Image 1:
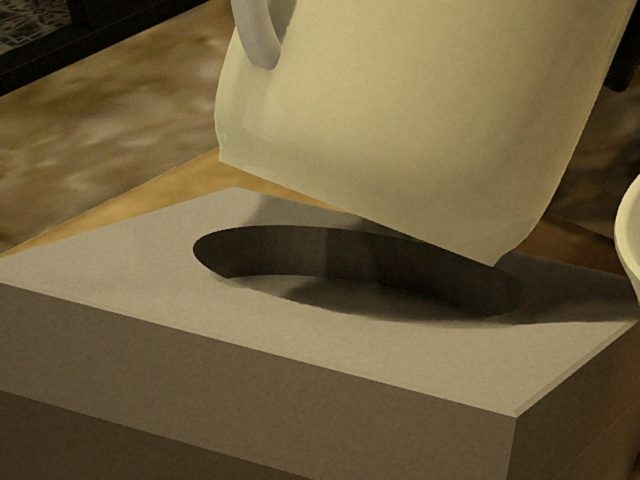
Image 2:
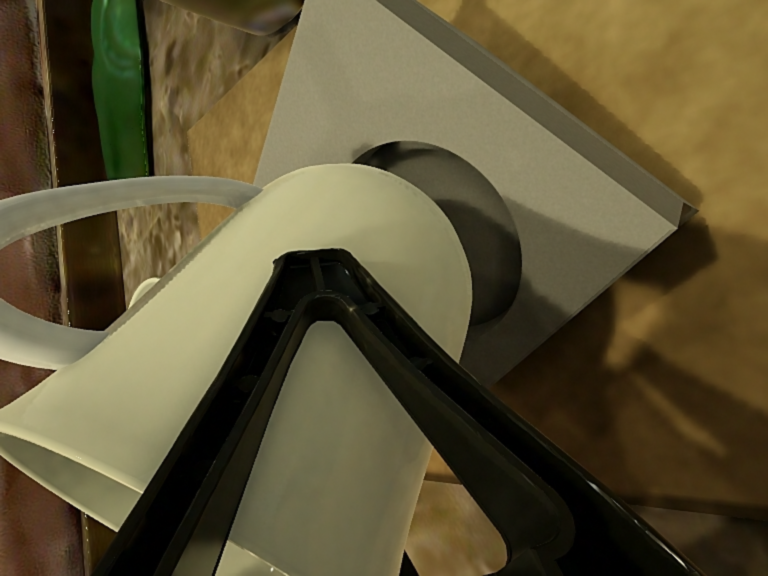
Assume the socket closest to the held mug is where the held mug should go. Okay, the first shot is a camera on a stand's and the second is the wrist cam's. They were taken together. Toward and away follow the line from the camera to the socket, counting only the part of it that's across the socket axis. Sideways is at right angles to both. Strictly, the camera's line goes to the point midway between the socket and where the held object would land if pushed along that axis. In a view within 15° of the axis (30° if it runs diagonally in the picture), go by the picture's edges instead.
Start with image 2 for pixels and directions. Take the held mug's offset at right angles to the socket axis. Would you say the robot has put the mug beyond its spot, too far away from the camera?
Yes

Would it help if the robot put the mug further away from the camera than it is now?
No

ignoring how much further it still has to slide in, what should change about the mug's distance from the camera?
make it closer

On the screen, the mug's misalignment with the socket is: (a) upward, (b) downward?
(a) upward

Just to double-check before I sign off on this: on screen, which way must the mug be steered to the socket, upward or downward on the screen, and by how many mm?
Downward, 9.4 mm

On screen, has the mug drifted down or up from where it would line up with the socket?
Up

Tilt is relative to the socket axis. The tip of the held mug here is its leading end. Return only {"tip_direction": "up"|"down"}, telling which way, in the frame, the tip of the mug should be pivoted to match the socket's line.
{"tip_direction": "down"}
